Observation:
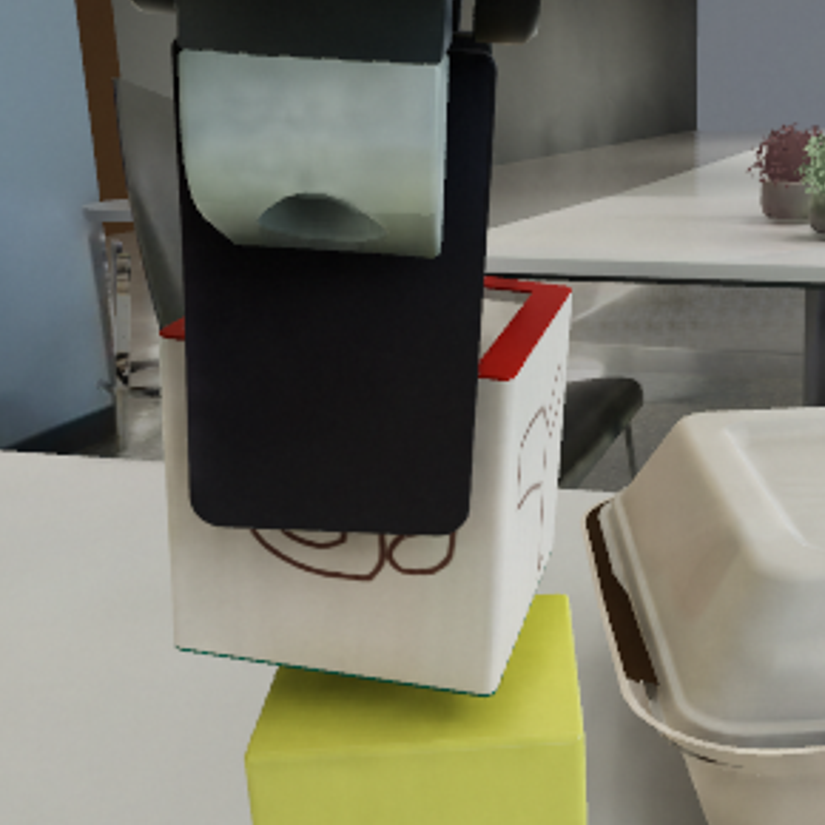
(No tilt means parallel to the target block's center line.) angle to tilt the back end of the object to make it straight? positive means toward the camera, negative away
-6°
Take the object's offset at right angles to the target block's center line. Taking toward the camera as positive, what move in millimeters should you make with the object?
5.7 mm
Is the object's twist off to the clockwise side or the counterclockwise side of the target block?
clockwise
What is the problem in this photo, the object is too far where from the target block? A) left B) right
A
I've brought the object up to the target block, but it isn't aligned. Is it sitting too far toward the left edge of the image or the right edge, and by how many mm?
The left edge, 3.8 mm
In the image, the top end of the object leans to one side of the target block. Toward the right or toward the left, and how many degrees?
Toward the right, 5°
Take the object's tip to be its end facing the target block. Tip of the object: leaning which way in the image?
Left
